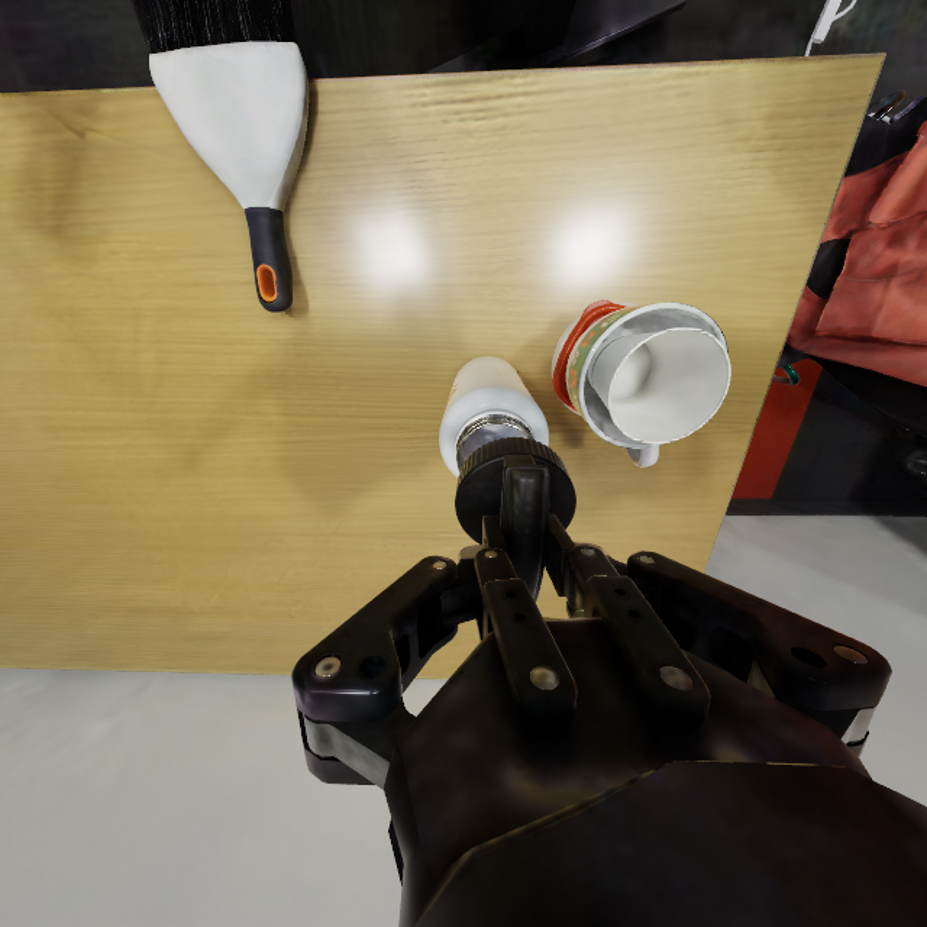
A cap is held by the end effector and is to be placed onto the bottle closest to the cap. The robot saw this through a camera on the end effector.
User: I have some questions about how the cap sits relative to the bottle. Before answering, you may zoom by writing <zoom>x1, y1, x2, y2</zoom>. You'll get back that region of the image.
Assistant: <zoom>350, 310, 620, 580</zoom>
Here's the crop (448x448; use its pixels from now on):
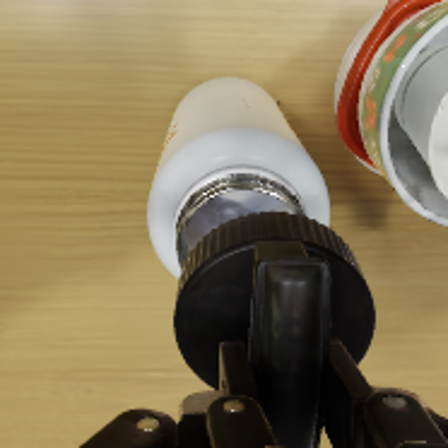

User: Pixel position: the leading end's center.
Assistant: (268, 293)

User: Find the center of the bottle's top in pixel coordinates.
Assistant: (243, 250)

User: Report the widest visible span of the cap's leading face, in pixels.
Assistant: 184 px

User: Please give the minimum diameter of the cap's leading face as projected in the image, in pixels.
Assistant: 155 px

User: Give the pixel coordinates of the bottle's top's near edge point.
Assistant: (232, 186)

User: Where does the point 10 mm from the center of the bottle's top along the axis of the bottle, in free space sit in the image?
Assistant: (244, 259)

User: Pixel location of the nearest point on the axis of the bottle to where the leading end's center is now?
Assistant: (248, 293)

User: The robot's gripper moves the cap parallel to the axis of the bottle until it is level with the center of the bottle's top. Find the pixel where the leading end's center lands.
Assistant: (259, 250)

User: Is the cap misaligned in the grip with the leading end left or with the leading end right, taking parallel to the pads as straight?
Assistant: right

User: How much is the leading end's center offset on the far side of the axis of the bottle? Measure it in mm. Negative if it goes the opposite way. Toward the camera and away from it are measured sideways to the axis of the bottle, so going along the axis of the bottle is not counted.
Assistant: 1

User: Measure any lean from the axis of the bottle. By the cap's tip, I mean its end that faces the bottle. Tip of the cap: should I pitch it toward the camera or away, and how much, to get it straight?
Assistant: Away, 4°

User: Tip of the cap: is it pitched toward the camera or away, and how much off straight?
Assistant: Toward, 4°

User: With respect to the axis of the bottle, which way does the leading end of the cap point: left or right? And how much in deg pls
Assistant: right, 1 degree

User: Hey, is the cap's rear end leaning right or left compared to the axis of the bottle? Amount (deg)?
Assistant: left, 1 degree
